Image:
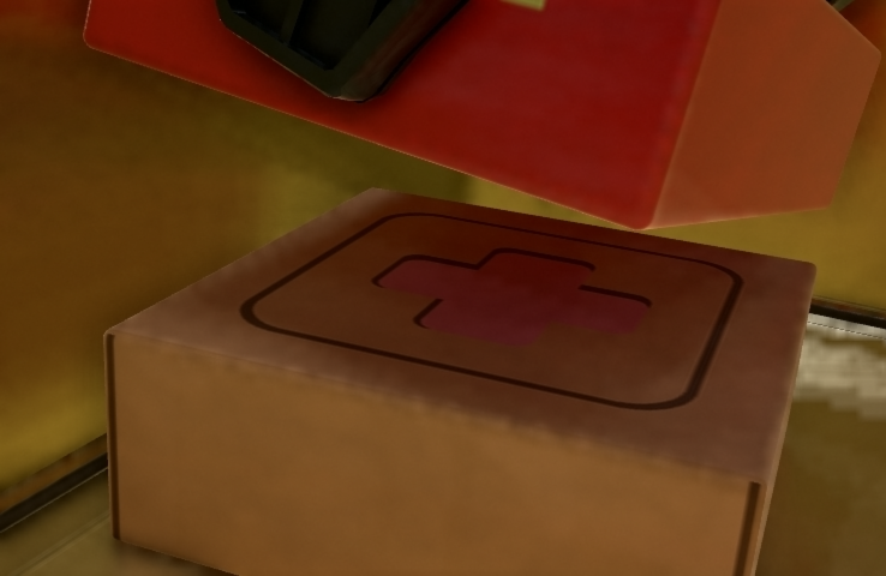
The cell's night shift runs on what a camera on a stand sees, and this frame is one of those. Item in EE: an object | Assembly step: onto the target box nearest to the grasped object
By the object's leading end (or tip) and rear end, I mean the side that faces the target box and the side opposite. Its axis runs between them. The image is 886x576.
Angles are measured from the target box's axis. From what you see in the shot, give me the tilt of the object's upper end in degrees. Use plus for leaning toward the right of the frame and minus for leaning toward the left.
10°

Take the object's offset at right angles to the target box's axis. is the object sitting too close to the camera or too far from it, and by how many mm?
too far from the camera, 13 mm

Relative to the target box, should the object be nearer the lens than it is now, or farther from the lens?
Nearer

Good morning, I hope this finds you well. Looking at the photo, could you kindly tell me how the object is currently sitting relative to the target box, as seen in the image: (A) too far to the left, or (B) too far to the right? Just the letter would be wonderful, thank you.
B

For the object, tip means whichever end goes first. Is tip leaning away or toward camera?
toward

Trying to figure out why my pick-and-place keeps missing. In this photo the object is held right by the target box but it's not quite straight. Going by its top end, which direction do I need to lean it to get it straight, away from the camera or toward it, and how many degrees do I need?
Toward the camera, 8°

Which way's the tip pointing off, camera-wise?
Toward the camera.
